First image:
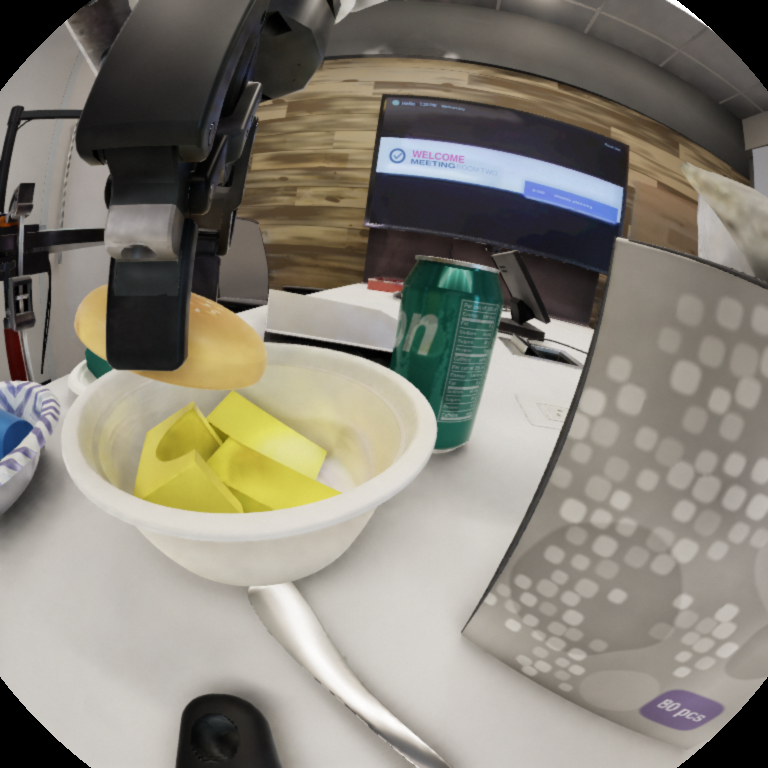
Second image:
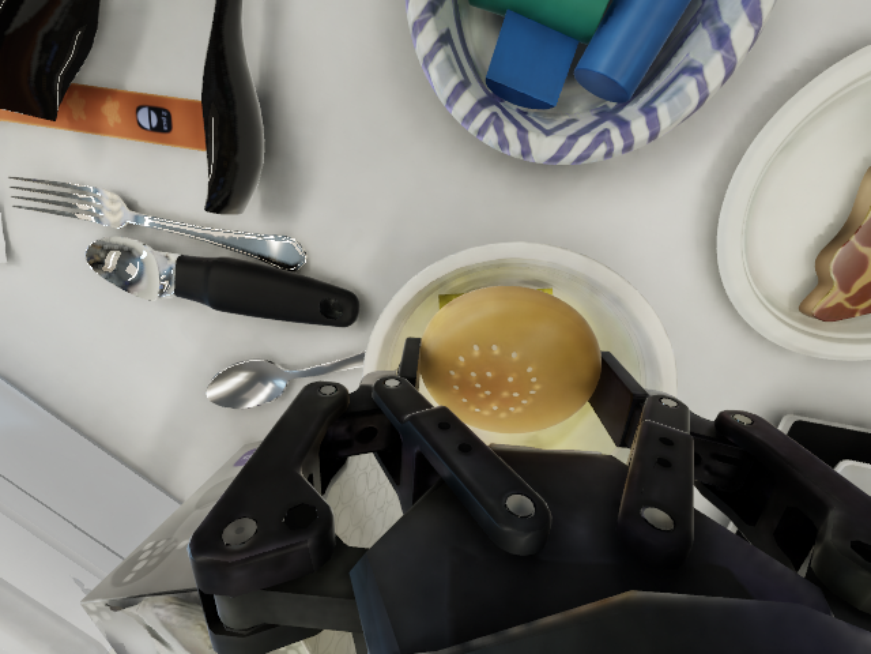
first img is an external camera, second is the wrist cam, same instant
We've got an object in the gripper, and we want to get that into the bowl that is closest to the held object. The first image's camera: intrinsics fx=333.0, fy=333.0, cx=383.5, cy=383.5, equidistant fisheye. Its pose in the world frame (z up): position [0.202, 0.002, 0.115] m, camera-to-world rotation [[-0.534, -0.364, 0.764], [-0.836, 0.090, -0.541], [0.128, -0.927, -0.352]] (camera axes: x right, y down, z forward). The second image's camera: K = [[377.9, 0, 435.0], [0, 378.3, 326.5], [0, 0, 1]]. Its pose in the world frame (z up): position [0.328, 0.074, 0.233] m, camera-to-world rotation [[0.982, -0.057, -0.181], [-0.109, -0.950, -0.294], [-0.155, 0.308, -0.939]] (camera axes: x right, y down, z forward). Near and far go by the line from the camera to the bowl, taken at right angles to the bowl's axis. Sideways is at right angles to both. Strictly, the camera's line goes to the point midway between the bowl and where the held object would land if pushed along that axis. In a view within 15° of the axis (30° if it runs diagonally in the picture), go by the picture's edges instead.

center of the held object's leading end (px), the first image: [169, 344]
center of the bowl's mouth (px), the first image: [245, 391]
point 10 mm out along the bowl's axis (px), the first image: [245, 368]
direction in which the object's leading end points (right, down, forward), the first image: [-0.42, 0.89, 0.18]
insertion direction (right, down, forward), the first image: [-0.13, 0.93, 0.35]
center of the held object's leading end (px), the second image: [505, 359]
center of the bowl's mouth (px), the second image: [509, 397]
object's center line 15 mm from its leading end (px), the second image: [506, 385]
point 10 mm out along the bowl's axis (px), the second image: [510, 407]
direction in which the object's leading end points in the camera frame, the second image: [0.14, -0.61, 0.78]
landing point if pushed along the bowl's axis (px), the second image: [505, 342]
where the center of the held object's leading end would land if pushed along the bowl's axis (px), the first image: [174, 399]

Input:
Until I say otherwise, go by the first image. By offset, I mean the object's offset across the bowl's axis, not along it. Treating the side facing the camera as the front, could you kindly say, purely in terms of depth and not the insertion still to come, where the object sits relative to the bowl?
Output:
In front of it

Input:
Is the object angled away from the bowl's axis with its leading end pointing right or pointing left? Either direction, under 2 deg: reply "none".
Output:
left

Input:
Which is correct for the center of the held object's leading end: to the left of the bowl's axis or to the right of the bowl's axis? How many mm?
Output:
left, 29.7 mm

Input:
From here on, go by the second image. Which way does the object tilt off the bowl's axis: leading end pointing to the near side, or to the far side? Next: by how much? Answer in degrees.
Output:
near side, 20 deg

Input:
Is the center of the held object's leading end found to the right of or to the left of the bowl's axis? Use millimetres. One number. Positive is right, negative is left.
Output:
-0.8
